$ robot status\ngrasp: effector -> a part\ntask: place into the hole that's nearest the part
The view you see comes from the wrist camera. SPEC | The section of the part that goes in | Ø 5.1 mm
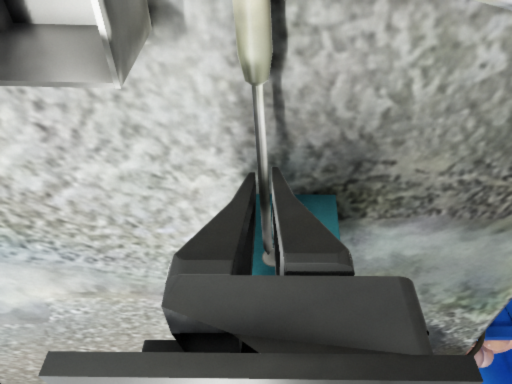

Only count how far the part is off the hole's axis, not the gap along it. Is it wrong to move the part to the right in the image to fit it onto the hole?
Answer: No
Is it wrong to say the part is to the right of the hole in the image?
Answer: Yes
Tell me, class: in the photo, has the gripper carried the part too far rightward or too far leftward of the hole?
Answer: It has carried it too far leftward.
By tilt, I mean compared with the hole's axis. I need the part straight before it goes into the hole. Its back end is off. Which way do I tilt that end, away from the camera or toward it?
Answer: Toward the camera.
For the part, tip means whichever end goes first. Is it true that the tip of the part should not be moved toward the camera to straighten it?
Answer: Yes
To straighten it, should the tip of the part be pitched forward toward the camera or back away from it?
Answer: The tip should be pitched back away from the camera.
